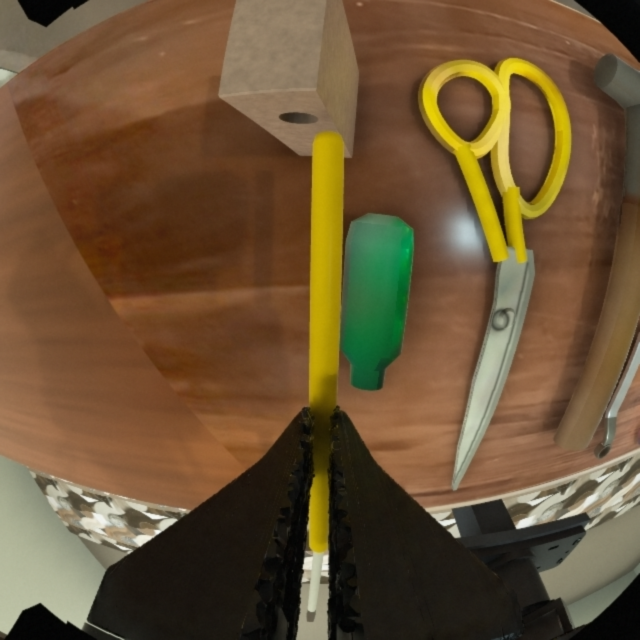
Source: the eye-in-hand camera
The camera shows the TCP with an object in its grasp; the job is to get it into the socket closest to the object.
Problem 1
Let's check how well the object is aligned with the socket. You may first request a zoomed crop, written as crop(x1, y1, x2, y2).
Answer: crop(240, 60, 420, 240)
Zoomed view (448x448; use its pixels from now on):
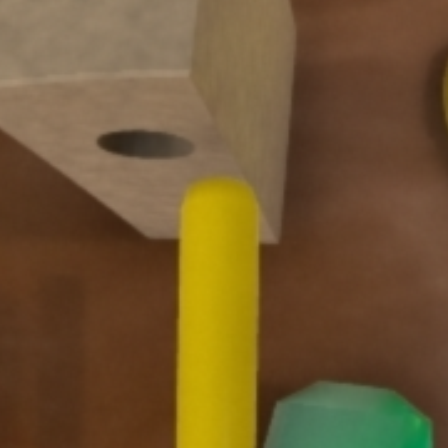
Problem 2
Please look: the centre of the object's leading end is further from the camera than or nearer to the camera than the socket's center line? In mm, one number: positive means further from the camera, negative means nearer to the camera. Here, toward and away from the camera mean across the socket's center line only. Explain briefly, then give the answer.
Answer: Leading end at (220, 182), socket at (145, 145)
Gap along the axis ≈ 5.8 mm
Pushed straight in, it lands at (225, 132)
Its miss has a component of 18.8 px nearer to the camera
Scale that way ≈ 2.77 px/mm
Offset = 18.8 / 2.77 = 6.8 mm
Final answer: -6.8
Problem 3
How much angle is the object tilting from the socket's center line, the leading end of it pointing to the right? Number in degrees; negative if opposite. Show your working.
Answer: Leading end at (220, 182)
20 mm back along its center line: (215, 366)
If it were straight, that would be at (204, 366)
The difference has a component of 9.7 px to the right
At about 9.75 px/mm, that's 9.7 / 9.75 = 1.0 mm
Its rear end leans asin(1.0 / 20) = 3° that way, so its leading end points to the left
Final answer: -3
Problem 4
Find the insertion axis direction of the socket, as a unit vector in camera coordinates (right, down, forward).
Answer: [0.08, -0.95, -0.30]
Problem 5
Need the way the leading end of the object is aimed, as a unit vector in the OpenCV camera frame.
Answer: [0.03, -0.97, -0.24]
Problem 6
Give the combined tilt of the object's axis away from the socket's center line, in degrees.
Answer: 5°
